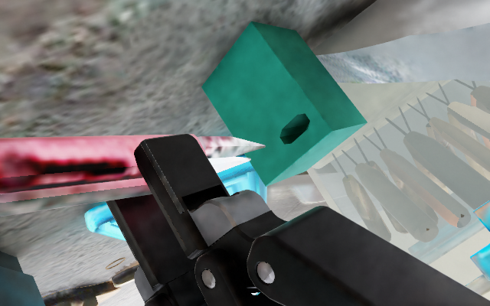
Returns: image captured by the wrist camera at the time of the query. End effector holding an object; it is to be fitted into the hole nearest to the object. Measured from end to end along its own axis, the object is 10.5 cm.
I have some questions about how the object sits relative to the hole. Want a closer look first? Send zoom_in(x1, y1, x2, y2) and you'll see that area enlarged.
zoom_in(190, 40, 380, 230)
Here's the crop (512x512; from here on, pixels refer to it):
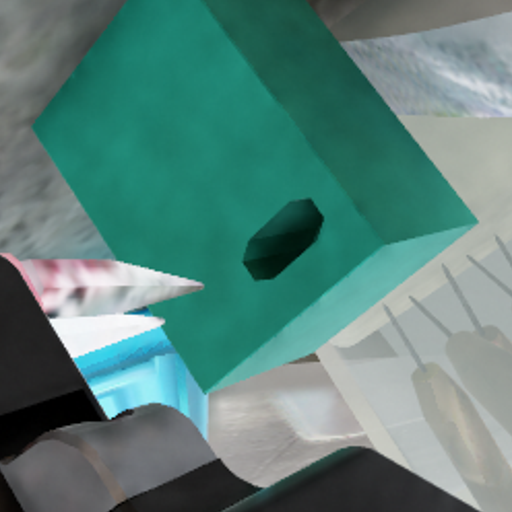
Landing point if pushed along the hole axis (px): [312, 270]
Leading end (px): [182, 303]
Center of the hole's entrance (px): [281, 240]

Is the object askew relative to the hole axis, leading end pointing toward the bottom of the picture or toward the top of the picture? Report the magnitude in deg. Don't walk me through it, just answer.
Down, 6 degrees

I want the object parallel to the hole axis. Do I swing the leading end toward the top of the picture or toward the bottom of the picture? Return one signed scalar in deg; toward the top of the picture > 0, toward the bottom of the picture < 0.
6

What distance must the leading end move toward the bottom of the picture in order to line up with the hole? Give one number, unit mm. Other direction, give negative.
-7.5

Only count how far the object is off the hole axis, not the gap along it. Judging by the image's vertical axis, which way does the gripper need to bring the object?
Up

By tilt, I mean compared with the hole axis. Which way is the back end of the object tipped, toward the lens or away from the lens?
Away from the lens
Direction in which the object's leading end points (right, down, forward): [0.67, -0.05, 0.74]
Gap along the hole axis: 45.0 mm
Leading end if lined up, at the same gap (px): [148, 266]

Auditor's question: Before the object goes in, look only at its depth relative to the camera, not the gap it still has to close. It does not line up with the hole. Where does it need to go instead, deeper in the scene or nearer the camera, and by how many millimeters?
Deeper in the scene, 5.5 mm
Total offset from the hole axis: 9.3 mm
